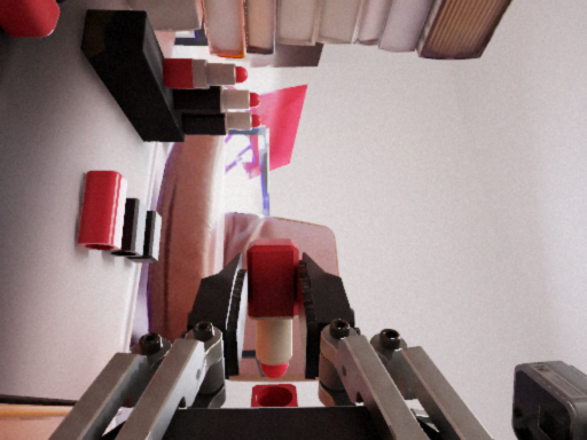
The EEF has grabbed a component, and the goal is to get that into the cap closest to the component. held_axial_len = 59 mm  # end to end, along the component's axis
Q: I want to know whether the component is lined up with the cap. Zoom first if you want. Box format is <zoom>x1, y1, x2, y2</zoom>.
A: <zoom>140, 220, 360, 440</zoom>
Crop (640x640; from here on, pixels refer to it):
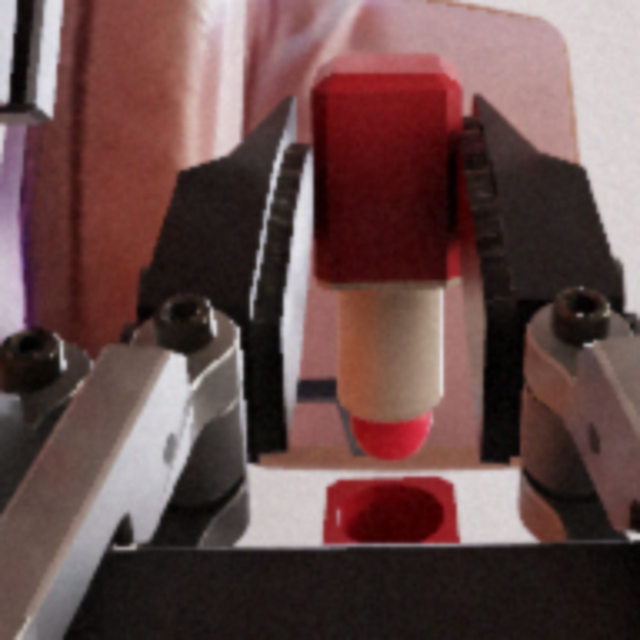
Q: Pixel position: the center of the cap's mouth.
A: (390, 514)
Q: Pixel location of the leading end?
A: (391, 454)
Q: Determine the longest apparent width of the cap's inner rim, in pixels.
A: 108
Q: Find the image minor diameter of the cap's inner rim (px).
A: 64
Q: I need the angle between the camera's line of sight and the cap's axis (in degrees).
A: 57
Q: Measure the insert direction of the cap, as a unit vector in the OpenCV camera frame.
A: [0.00, 0.99, 0.16]
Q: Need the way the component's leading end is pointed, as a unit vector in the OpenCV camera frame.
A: [0.00, 0.99, 0.13]
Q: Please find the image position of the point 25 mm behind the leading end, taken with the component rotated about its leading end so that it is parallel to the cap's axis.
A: (390, 295)
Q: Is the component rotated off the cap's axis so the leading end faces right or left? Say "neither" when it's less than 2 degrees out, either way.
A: neither
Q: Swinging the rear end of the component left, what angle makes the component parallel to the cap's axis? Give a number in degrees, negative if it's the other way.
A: 0
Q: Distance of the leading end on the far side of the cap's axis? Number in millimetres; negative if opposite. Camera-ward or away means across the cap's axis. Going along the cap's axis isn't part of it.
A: -4
